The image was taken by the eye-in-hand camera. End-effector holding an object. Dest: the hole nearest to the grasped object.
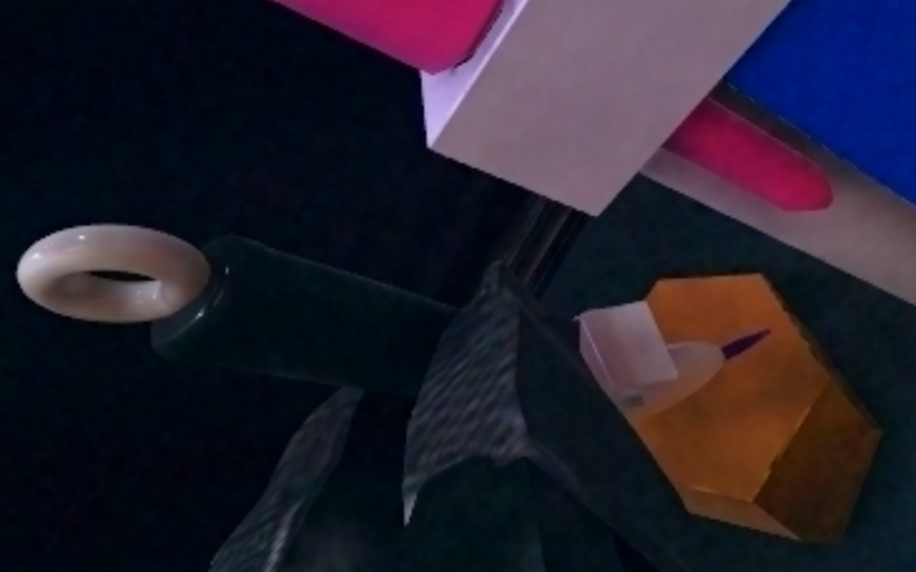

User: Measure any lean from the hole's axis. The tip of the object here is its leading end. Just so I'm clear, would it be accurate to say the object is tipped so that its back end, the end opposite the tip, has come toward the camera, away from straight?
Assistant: Yes
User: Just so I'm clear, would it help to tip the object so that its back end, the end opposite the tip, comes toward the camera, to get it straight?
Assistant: No
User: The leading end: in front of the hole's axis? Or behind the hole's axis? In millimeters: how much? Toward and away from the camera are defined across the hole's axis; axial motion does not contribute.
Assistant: in front, 9 mm
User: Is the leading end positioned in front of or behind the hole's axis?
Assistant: in front
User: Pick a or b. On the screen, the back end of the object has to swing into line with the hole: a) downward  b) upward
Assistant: b
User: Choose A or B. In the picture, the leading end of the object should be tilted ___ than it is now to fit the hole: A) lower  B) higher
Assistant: A
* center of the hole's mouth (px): (695, 368)
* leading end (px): (665, 406)
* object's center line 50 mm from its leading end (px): (544, 377)
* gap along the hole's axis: 14 mm
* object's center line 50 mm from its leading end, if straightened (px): (530, 294)
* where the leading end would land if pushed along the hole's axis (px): (694, 430)
